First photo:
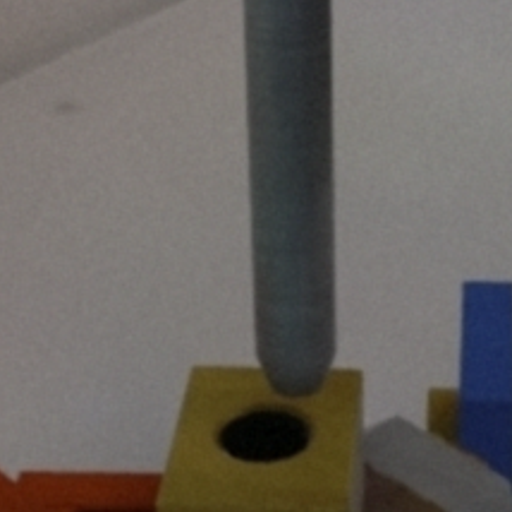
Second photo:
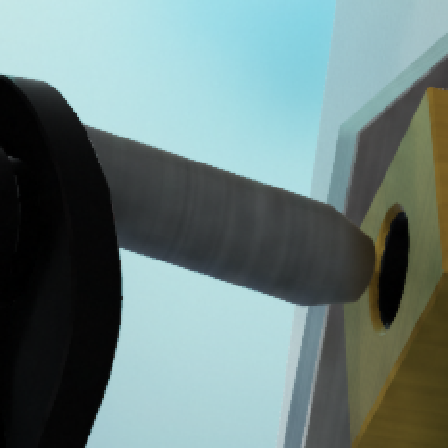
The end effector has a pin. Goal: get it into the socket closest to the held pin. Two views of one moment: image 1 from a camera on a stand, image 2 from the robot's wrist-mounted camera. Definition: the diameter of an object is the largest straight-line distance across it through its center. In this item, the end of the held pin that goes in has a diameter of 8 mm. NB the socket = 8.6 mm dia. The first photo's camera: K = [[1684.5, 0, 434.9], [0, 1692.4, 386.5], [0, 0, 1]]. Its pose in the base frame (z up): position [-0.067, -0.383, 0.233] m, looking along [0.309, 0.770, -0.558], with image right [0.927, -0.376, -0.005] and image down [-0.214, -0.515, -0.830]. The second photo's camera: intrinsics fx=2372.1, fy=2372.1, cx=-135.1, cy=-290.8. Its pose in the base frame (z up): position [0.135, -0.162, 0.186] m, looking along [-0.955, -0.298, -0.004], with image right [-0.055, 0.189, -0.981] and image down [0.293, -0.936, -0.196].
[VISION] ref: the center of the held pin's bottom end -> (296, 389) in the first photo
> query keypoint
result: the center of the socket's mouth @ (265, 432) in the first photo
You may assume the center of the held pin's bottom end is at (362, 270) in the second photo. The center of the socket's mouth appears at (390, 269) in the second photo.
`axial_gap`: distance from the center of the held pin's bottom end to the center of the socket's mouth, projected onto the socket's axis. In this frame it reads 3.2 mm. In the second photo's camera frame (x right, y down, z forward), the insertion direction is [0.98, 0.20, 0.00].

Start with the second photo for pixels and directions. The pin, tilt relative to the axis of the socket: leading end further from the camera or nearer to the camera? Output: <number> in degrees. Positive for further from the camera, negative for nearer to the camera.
9

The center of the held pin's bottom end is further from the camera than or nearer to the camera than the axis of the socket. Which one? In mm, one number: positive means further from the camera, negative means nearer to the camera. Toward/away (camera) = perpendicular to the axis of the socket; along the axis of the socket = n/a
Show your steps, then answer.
The second photo: leading end at (362, 270), socket at (390, 269)
The first photo: leading end at (296, 389), socket at (265, 432)
Let g be the gap along the axis, d the offset away from the second photo's camera, and s the offset downward in the second photo
s ≈ 0.5 mm
In the second photo it looks 2.0 mm out along the axis: 0.97 g + 0.25 d = 2.0
In the first photo it looks 3.4 mm across the axis (right is positive): -0.73 d + 0.68 s = 3.4
Solving: g = 3.1 mm, d = -4.2 mm
So: -4.2

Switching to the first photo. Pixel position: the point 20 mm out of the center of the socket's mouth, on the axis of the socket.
(252, 255)

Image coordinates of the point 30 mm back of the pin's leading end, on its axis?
(289, 89)

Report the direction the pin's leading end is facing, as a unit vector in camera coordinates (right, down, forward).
[-0.01, 0.92, 0.39]

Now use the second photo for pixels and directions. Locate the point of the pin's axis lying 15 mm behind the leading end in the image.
(183, 212)

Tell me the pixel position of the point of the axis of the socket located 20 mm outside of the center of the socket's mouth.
(140, 219)

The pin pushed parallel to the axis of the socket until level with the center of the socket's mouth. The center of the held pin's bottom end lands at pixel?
(403, 278)

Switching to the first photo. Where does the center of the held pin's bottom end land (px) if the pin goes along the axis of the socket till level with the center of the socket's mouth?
(298, 415)
